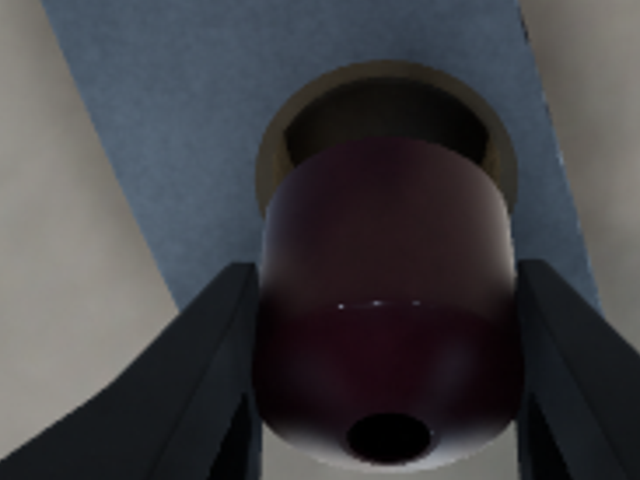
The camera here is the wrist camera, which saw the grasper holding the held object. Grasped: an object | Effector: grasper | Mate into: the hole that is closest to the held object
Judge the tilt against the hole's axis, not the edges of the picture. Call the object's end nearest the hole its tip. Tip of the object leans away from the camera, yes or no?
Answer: No
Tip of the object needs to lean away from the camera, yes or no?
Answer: Yes
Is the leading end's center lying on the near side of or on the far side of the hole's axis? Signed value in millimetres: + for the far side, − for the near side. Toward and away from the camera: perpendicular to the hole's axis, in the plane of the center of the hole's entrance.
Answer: -0.6
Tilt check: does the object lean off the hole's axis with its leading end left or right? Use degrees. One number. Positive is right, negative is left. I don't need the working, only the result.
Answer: 0
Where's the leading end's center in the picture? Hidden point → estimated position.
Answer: (386, 232)
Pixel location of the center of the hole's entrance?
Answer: (386, 185)
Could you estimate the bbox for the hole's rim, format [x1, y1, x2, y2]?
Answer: [271, 76, 501, 283]
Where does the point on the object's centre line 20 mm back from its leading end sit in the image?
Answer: (388, 353)
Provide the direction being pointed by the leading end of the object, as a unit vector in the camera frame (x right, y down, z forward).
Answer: [-0.02, -0.53, 0.85]
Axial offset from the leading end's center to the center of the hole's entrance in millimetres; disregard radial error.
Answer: 14.6 mm
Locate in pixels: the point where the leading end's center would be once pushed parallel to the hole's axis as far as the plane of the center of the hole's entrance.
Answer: (387, 181)
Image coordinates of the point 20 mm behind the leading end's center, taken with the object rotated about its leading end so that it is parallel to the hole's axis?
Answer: (386, 322)
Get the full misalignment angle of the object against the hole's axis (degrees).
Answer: 13
